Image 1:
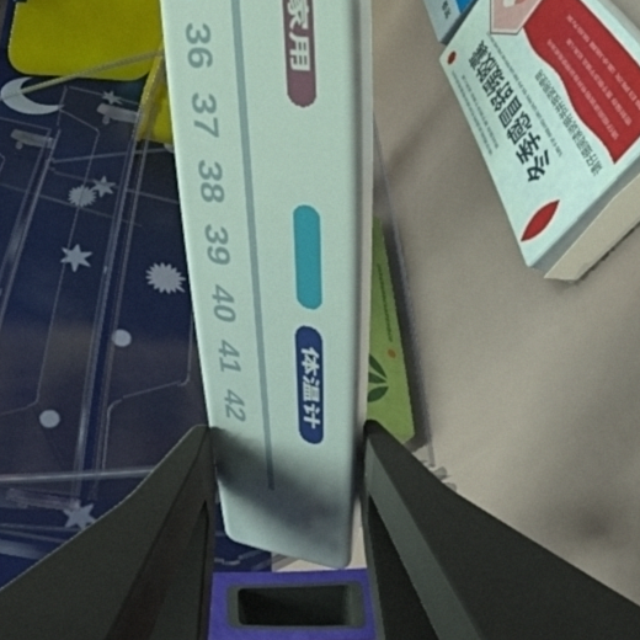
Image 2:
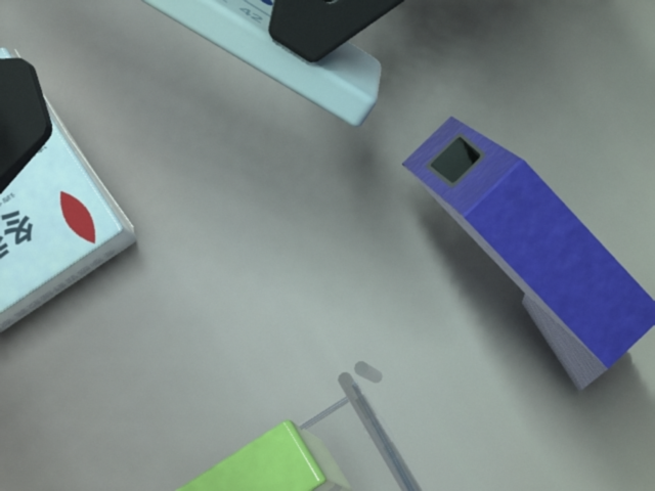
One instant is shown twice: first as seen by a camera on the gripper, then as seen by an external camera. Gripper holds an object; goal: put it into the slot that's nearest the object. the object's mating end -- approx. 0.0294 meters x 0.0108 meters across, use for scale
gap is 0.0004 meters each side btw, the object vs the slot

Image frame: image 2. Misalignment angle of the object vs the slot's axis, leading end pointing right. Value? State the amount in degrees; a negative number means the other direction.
15
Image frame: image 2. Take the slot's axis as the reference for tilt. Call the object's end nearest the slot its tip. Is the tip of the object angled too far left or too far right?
Too far right
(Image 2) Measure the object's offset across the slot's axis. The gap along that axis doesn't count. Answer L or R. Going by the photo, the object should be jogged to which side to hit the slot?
R
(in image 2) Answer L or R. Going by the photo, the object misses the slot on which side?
L
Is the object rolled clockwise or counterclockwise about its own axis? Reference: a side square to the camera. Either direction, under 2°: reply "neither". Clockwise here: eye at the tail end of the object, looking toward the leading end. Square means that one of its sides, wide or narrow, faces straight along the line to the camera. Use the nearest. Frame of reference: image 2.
clockwise
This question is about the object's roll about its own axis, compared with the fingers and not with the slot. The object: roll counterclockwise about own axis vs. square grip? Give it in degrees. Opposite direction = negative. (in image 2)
-19
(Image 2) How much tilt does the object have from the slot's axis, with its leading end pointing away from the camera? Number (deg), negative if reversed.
1
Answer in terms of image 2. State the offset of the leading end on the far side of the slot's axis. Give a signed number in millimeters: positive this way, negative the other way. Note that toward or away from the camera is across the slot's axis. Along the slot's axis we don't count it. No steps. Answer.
-0.1
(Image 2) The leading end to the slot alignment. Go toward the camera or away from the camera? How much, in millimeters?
away, 0.1 mm
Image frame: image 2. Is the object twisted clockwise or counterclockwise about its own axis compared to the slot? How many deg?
clockwise, 19°
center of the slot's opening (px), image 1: (295,607)
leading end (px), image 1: (292,544)
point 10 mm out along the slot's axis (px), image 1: (294,593)
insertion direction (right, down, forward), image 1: [0.05, 0.71, 0.70]
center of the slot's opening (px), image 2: (456,159)
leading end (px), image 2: (373,96)
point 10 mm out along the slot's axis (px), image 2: (432,133)
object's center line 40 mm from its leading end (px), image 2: (246,19)
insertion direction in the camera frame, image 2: [0.68, 0.69, 0.25]
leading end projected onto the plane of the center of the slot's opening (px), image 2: (443,171)
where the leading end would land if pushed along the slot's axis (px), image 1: (295,590)
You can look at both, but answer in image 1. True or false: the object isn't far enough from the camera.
False
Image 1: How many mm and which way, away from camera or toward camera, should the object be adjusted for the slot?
4.7 mm toward the camera.
